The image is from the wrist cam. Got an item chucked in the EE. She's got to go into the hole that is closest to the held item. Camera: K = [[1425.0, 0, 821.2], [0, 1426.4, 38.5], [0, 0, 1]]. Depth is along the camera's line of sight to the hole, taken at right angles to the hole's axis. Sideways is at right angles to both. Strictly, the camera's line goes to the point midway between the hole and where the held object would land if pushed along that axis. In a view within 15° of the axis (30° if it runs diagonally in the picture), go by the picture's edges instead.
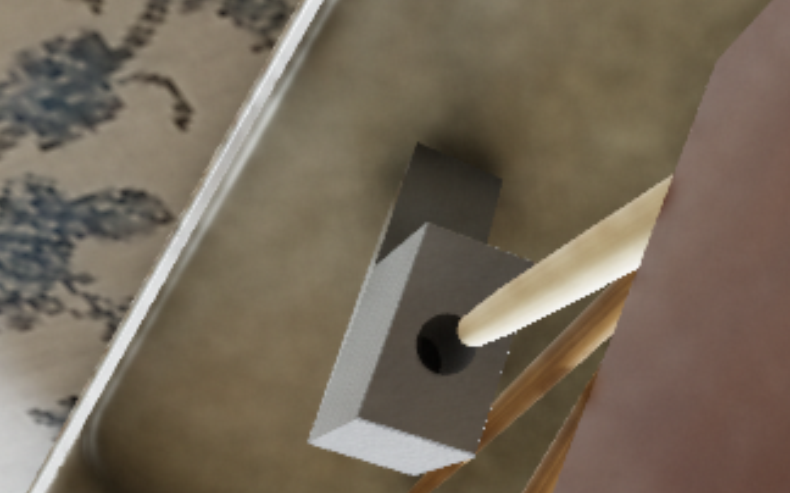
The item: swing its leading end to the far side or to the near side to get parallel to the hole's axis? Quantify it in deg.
1 degree to the near side
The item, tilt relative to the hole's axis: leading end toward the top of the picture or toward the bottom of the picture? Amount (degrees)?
1 degree down
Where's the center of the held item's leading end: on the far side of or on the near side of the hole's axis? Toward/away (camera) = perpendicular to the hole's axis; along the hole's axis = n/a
Near side
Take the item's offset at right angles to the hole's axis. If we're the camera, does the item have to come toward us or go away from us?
away from us
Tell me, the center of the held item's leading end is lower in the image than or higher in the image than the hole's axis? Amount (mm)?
0.1 mm lower
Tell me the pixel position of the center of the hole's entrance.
x=446, y=344
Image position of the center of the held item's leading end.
x=471, y=331
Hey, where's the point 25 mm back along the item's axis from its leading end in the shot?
x=536, y=293
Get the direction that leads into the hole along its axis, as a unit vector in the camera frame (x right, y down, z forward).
[-0.49, 0.32, 0.81]
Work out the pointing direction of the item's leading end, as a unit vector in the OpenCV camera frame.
[-0.47, 0.33, 0.82]
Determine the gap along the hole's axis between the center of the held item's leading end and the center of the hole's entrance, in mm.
20.7
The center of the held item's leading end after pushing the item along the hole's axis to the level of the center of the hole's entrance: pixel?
x=425, y=356
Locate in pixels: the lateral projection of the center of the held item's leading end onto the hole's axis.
x=494, y=318
